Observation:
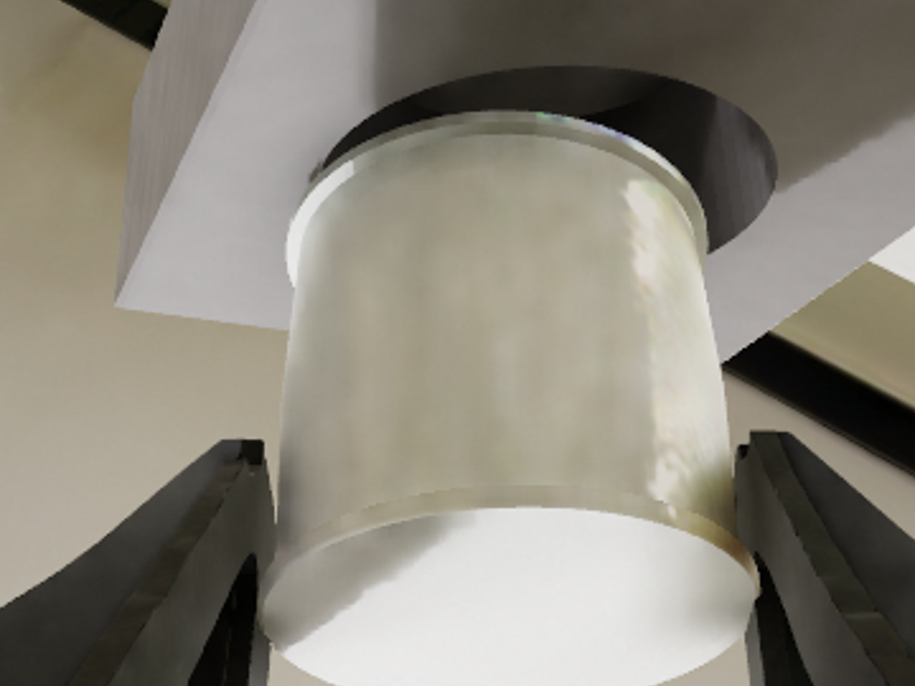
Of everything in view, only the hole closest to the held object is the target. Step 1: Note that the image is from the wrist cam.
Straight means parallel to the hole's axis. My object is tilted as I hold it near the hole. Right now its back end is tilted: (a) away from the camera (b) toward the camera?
b

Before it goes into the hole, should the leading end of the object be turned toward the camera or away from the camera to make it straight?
toward

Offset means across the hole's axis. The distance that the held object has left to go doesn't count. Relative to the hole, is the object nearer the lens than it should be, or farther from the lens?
Farther

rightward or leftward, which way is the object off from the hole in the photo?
leftward

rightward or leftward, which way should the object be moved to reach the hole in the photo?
rightward
